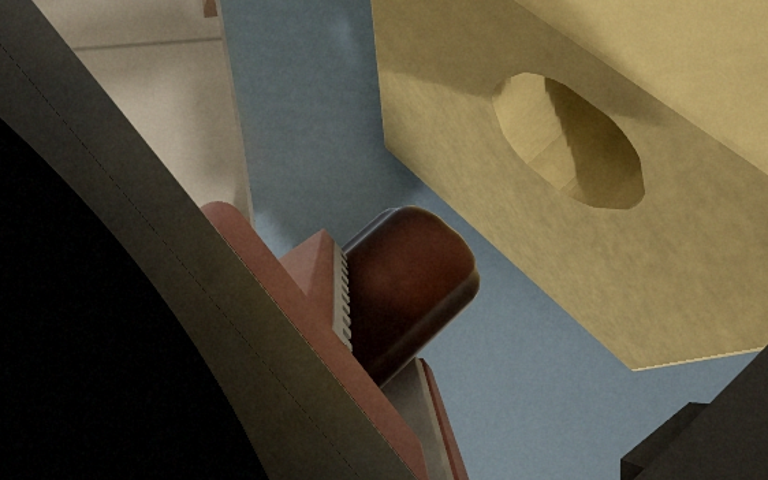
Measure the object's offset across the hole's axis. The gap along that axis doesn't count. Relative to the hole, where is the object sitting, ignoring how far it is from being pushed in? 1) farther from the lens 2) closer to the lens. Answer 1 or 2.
1
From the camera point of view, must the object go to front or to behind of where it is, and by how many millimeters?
To front, 19.9 mm
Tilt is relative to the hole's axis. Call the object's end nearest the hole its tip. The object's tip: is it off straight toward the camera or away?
Away, by 11°.
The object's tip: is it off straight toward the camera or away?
Away, by 11°.
